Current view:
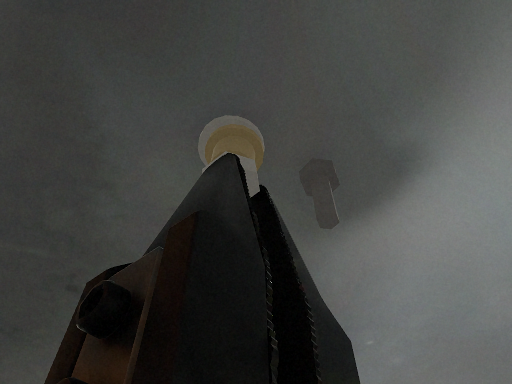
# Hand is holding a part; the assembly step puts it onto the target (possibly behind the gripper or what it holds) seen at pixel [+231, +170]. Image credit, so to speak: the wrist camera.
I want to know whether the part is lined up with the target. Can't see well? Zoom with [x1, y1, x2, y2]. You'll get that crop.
[170, 150, 270, 250]
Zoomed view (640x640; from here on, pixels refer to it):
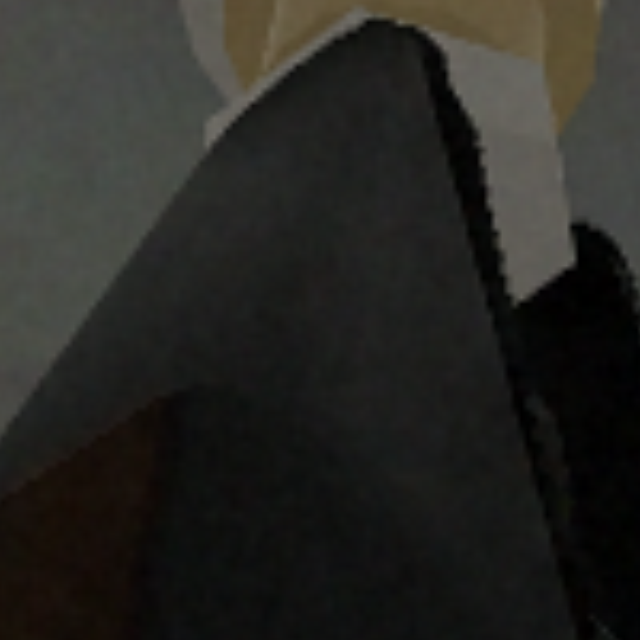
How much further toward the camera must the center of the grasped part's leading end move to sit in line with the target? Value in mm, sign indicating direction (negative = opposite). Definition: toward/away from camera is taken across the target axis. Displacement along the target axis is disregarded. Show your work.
Leading end at (393, 174), target at (396, 130)
Gap along the axis ≈ 2.1 mm
Pushed straight on, it lands at (397, 140)
Its miss has a component of 10.2 px away from the camera
Scale that way ≈ 24.66 px/mm
Offset = 10.2 / 24.66 = 0.4 mm
Answer: 0.4
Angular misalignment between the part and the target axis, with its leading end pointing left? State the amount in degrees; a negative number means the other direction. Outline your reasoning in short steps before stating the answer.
Leading end at (393, 174)
10 mm back along its center line: (401, 350)
If it were straight, that would be at (368, 350)
The difference has a component of 32.9 px right
At about 32.89 px/mm, that's 32.9 / 32.89 = 1.0 mm
Its back end leans asin(1.0 / 10) = 6° that way, so its leading end points left
Answer: 6
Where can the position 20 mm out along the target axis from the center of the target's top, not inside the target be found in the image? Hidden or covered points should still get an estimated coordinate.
(342, 506)
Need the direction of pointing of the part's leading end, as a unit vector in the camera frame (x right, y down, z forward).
[-0.08, -0.57, 0.82]
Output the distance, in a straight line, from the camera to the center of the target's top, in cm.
8.5 cm
